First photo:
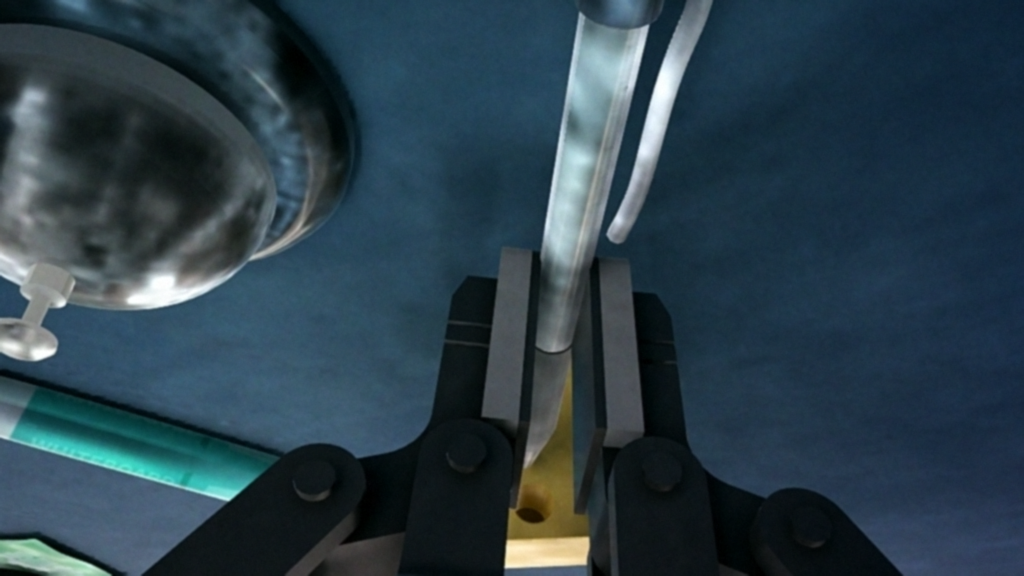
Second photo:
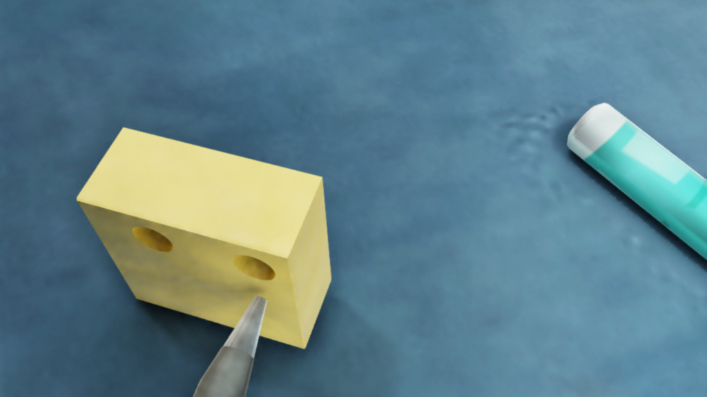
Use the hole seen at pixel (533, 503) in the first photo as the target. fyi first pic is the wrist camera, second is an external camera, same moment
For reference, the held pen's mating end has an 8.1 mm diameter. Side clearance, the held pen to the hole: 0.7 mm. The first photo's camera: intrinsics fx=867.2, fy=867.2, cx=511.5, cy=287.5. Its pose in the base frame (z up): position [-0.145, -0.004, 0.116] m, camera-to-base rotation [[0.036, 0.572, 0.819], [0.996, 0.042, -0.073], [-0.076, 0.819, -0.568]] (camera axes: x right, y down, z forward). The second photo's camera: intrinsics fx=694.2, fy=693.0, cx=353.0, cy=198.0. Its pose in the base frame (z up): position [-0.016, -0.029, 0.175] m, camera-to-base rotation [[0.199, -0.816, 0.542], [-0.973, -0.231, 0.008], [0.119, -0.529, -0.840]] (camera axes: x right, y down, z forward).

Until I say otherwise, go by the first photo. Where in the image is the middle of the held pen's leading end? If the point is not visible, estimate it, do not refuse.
[525, 462]
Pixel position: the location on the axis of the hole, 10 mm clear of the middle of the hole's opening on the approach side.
[537, 486]
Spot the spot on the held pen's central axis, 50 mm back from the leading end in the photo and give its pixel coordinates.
[548, 347]
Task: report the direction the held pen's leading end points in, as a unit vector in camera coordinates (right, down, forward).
[-0.07, 0.59, 0.80]
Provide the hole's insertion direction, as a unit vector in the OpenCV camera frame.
[-0.07, 0.56, 0.82]
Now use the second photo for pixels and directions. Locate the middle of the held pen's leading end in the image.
[261, 299]
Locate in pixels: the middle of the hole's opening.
[254, 267]
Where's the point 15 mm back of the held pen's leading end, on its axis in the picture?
[233, 363]
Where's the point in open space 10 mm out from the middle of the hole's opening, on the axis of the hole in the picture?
[235, 309]
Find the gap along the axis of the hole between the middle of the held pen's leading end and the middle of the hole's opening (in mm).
2 mm
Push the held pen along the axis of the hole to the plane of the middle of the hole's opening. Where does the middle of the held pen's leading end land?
[265, 289]
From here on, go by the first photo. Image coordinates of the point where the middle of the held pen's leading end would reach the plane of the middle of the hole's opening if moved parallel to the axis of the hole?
[524, 466]
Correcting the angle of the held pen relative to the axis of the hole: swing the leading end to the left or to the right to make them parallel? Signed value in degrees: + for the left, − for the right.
0
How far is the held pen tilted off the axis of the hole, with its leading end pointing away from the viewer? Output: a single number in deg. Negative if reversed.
-2
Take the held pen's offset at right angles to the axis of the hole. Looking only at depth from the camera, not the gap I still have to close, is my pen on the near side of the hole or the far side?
It's on the far side.
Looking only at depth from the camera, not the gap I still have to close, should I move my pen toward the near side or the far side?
Toward the near side.
